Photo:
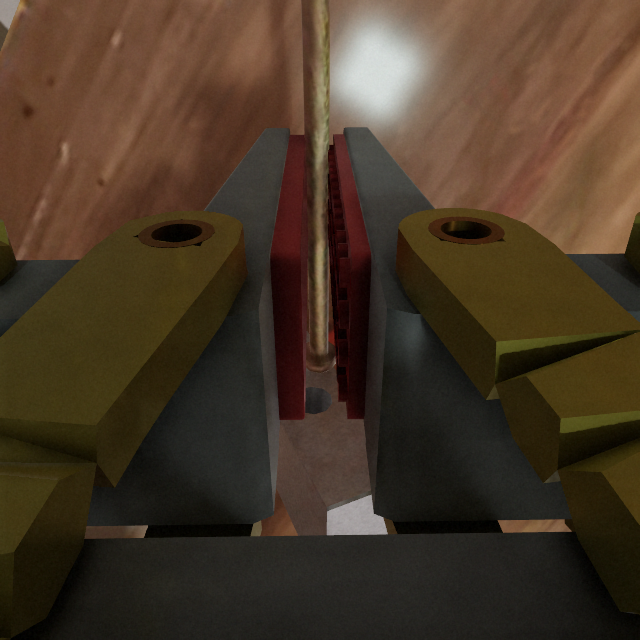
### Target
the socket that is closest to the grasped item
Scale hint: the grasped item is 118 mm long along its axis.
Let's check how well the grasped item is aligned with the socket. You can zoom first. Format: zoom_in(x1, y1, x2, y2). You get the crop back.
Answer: zoom_in(230, 260, 430, 460)
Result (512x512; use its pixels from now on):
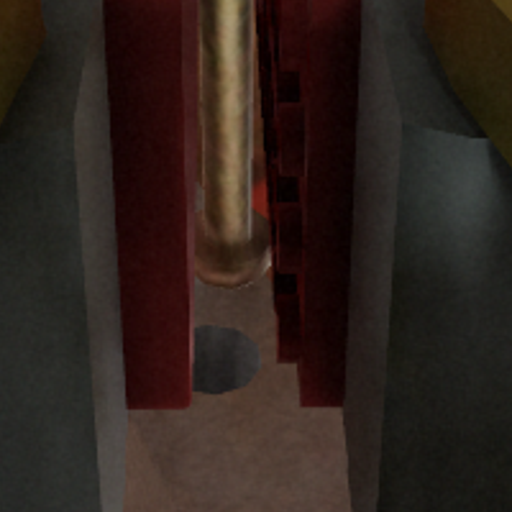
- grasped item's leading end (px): [228, 263]
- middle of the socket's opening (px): [211, 358]
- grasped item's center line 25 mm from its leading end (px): [226, 59]
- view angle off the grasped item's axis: 44°
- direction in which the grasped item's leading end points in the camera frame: [0.01, 0.75, 0.66]
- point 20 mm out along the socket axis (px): [210, 201]
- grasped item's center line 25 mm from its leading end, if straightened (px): [228, 40]
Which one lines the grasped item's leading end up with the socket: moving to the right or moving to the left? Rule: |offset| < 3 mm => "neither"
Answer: neither
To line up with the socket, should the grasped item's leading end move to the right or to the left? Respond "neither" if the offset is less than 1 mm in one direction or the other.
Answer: left
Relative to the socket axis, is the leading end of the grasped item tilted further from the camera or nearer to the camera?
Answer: further
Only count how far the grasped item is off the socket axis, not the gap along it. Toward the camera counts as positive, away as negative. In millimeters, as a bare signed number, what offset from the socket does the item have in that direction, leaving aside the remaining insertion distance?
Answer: -0.7
